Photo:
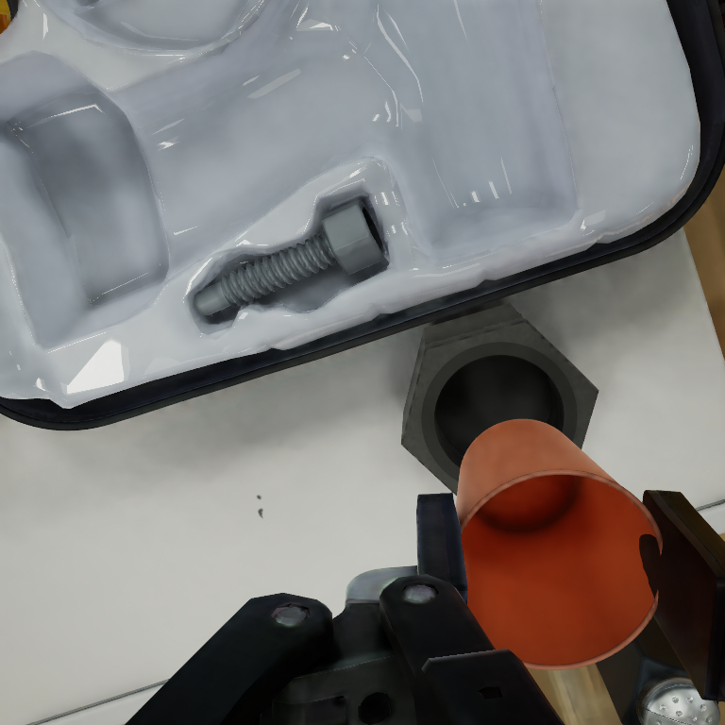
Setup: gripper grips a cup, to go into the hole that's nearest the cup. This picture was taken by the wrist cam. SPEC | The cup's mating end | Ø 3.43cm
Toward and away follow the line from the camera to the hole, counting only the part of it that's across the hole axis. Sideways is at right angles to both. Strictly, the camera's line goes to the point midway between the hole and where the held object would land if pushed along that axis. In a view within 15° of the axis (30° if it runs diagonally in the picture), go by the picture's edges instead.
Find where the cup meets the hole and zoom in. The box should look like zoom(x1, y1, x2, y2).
zoom(320, 320, 660, 660)
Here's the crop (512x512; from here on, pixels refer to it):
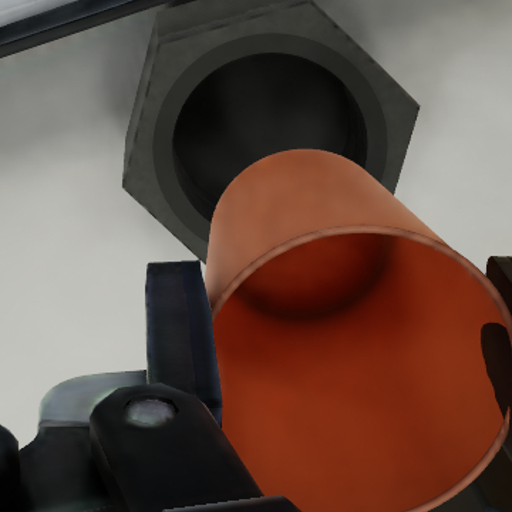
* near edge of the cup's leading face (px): (269, 152)
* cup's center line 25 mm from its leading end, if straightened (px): (321, 288)
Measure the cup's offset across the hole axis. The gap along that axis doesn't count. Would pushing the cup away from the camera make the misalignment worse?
Yes
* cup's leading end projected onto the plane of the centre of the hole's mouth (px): (280, 181)
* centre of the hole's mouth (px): (269, 148)
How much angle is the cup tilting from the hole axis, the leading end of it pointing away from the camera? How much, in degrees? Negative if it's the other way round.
-2
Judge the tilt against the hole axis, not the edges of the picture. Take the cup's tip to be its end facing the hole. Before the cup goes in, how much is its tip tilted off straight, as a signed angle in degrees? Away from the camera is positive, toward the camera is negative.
-2°
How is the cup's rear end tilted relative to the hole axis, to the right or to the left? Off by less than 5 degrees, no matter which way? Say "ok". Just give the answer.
ok
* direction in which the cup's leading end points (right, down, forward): [0.04, -0.22, 0.97]
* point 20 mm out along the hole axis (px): (280, 177)
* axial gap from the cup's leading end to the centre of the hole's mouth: 31 mm
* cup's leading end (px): (300, 234)
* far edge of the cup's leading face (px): (331, 313)
